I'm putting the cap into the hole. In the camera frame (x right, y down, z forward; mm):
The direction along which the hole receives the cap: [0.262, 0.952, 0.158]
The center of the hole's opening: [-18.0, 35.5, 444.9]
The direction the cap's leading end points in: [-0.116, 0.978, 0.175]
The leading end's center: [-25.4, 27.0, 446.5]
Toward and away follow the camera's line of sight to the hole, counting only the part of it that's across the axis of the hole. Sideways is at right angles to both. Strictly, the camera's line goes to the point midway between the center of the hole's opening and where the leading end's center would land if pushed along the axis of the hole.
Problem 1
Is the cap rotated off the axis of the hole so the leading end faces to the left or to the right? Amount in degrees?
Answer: 22 degrees left
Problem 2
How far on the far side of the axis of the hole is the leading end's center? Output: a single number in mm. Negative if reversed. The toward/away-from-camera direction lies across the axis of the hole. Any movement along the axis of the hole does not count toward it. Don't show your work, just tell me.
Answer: 4
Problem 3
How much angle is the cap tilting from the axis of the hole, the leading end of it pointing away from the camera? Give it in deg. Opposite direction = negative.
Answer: 3
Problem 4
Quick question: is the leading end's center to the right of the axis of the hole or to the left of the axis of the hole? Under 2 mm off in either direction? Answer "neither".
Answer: Left
